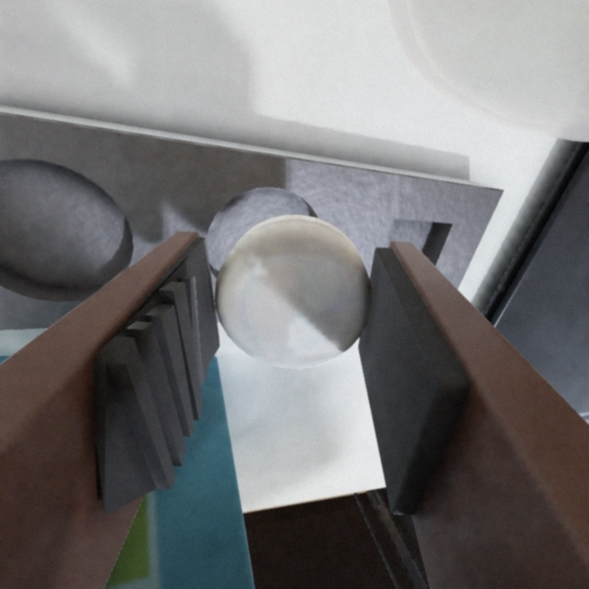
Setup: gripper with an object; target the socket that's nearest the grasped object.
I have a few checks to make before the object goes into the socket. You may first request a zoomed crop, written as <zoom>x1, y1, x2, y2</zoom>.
<zoom>160, 90, 480, 410</zoom>
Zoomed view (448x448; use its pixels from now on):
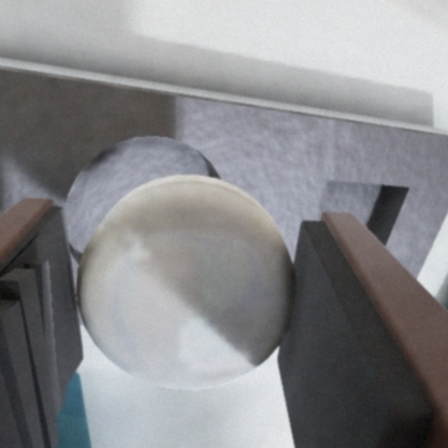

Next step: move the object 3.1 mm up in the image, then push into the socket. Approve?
No. That move goes the wrong way. Tilt the object's rear end 20 deg right and 8 deg down in the image, pivoting on its leading end. Move the object 3.1 mm down in the image. Then guide it straight in.

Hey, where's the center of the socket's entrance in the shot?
[149, 221]

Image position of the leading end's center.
[188, 271]

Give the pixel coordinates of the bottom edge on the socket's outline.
[153, 292]

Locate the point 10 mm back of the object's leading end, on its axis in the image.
[185, 297]

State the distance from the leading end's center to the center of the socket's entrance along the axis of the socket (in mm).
29.1 mm

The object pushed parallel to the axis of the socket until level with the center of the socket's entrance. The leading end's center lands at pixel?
[147, 209]

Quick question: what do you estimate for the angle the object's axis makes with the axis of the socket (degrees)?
21 deg
